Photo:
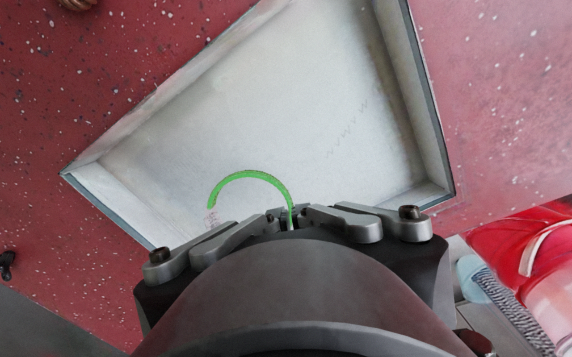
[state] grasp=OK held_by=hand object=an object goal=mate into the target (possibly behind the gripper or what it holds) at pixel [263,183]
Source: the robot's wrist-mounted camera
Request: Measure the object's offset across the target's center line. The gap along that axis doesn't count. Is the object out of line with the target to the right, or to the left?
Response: left
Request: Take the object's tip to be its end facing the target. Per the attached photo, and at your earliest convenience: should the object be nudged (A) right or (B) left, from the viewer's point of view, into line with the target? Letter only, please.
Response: A
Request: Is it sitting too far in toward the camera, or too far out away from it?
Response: Too far out away from it
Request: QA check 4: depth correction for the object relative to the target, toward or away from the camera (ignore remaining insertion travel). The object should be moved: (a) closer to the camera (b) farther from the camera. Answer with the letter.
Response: a
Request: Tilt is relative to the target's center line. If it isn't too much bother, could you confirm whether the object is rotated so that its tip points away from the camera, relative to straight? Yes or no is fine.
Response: Yes
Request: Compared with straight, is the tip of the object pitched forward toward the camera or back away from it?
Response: The tip is pitched back away from the camera.
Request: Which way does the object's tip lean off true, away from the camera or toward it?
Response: Away
